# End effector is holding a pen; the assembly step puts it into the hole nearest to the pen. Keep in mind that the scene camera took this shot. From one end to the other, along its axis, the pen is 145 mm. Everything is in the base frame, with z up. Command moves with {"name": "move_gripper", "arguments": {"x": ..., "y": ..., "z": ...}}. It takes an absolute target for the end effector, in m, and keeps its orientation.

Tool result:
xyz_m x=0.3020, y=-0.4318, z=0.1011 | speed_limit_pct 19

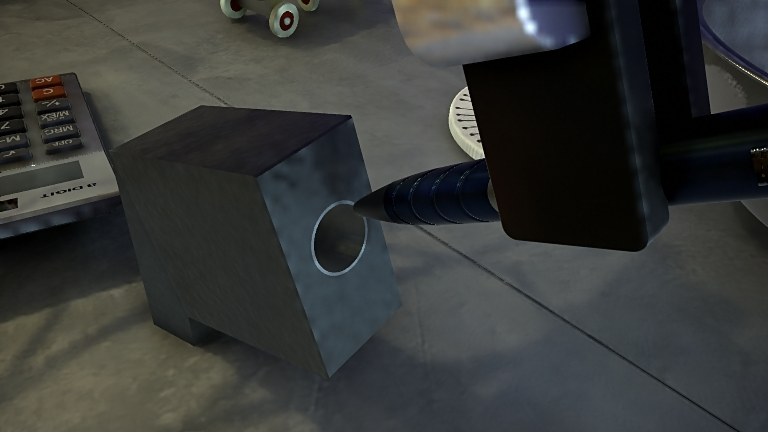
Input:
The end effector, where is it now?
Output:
x=0.3020, y=-0.4318, z=0.1011
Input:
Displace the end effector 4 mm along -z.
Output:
{"name": "move_gripper", "arguments": {"x": 0.3020, "y": -0.4318, "z": 0.0971}}
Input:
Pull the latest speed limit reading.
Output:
19%
